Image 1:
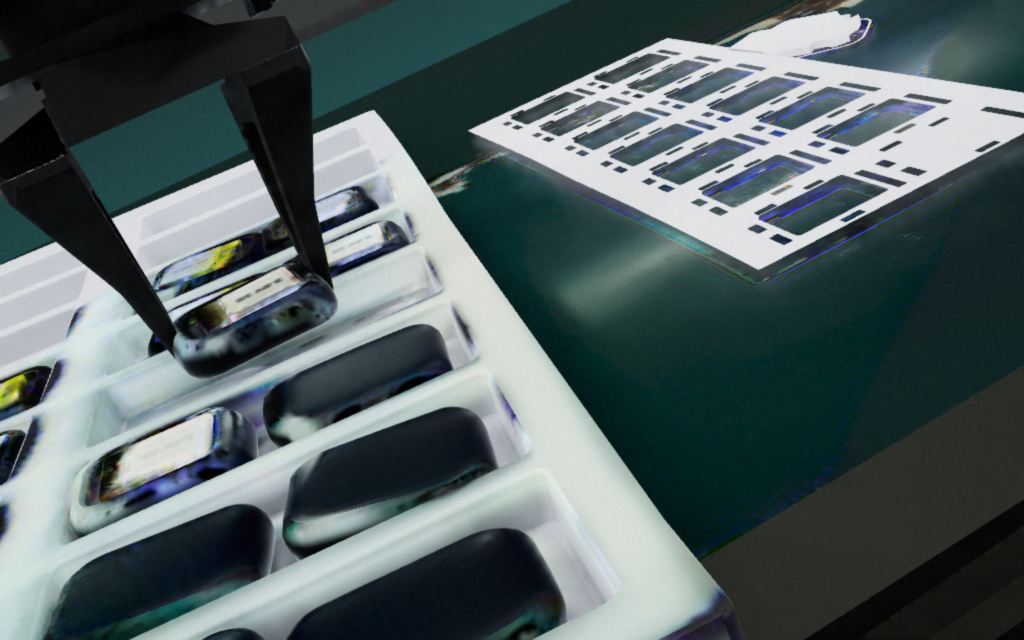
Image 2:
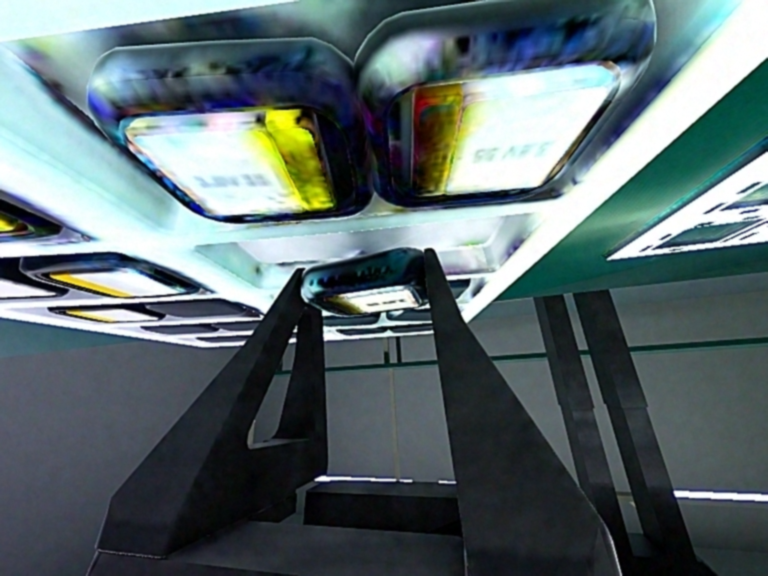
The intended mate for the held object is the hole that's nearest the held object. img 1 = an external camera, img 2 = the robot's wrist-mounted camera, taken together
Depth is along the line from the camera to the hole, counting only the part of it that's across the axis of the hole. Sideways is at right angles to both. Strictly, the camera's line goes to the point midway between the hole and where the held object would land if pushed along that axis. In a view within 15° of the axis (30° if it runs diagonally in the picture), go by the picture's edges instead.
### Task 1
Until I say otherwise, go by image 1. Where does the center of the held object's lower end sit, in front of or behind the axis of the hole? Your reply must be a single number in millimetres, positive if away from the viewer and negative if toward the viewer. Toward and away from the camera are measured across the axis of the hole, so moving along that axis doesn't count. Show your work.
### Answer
Image 1: leading end at (259, 336), hole at (263, 341)
Image 2: leading end at (369, 272), hole at (367, 261)
Let g be the gap along the axis, d the offset away from image 1's camera, and s the offset to the right in image 1
s ≈ -0.4 mm
In image 1 it looks 1.9 mm out along the axis: 0.94 g + 0.33 d = 1.9
In image 2 it looks 4.5 mm out along the axis: 0.91 g - 0.4 d - 0.1 s = 4.5
Solving: g = 3.3 mm, d = -3.6 mm
Final answer: -3.6

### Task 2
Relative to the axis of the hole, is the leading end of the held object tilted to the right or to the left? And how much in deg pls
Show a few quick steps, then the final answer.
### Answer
Leading end at (259, 336)
10 mm back along its center line: (246, 308)
If it were straight, that would be at (246, 308)
The difference has a component of 0.1 px to the right
At about 3.28 px/mm, that's 0.1 / 3.28 = 0.0 mm
Its back end leans asin(0.0 / 10) = 0° that way
Final answer: 0 degrees

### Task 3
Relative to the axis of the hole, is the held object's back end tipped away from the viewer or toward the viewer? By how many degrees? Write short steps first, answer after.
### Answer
If it were straight, the held object would be seen about 71° from end-on
It's seen about 72° from end-on
Its back end leans 72 - 71 = 1° away from the viewer, so its leading end points toward the viewer
Final answer: 1 degree away

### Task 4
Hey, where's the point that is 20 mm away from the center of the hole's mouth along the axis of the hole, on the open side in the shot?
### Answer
(236, 286)

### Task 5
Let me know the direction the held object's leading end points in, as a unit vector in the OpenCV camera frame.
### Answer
[0.34, 0.86, 0.38]

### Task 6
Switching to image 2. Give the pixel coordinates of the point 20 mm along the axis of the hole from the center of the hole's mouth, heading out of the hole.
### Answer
(369, 309)

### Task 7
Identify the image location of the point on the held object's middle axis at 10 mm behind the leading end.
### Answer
(370, 295)

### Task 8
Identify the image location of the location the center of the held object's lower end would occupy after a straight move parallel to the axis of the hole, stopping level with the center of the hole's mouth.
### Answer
(369, 265)

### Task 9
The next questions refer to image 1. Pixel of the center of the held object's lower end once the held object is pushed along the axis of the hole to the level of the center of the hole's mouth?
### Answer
(264, 345)

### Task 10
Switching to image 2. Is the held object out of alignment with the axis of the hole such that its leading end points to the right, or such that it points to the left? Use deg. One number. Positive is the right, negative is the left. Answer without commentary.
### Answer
0
